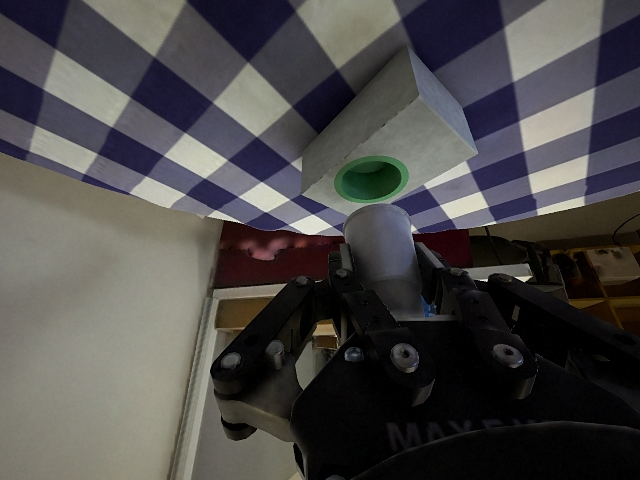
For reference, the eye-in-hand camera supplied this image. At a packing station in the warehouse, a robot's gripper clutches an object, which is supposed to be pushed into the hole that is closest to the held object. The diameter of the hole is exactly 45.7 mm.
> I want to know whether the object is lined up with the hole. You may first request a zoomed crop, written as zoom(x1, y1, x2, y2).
zoom(240, 70, 530, 360)
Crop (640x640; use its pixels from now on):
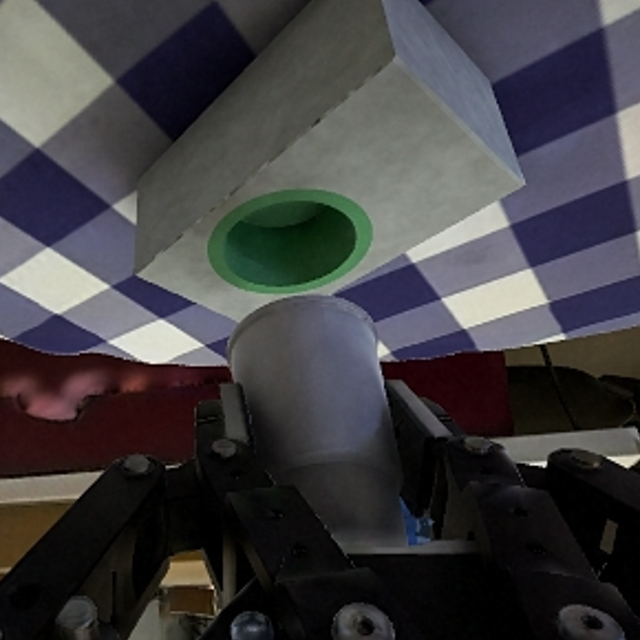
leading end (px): (300, 348)
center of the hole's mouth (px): (288, 248)
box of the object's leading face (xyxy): [226, 293, 376, 392]
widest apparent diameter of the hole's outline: 136 px
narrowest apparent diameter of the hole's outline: 84 px
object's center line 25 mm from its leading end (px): (311, 415)
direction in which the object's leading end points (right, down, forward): [0.01, -0.78, 0.63]
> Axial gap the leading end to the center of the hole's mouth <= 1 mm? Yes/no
no
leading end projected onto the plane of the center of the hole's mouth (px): (289, 237)
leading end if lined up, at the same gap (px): (299, 356)
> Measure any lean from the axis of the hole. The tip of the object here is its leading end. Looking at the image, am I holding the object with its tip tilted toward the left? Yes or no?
Yes
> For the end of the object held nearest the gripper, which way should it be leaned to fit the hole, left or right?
left
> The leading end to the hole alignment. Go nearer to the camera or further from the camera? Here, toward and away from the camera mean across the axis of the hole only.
further
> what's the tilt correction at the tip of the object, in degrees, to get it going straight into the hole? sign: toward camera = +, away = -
+12°
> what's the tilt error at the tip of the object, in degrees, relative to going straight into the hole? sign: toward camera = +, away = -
-12°
